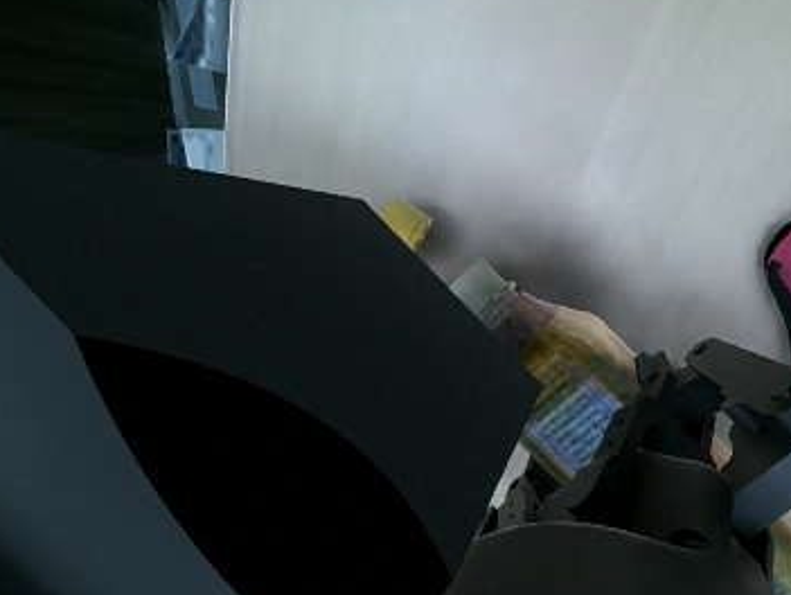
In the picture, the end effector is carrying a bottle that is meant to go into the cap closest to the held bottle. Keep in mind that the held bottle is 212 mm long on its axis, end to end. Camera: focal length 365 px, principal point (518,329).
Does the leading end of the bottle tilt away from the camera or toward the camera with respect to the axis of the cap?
away
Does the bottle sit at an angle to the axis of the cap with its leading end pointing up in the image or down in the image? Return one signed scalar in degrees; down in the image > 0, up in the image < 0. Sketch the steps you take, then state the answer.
Leading end at (464,277)
50 mm back along its center line: (536,350)
If it were straight, that would be at (547,328)
The difference has a component of 24.0 px down in the image
At about 1.98 px/mm, that's 24.0 / 1.98 = 12.1 mm
Its rear end leans asin(12.1 / 50) = 14° that way, so its leading end points up in the image
=> -14
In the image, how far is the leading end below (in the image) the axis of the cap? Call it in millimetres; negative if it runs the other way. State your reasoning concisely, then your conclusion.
Leading end at (464,277), cap at (416,245)
Gap along the axis ≈ 26.8 mm
Pushed straight in, it lands at (413,247)
Its miss has a component of 3.0 px down in the image
Scale that way ≈ 2.09 px/mm
Offset = 3.0 / 2.09 = 1.4 mm
=> 1.4
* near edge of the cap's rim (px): (415,244)
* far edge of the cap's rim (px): (418,246)
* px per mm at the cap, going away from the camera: 0.1
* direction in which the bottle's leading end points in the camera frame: [-0.70, -0.71, -0.01]
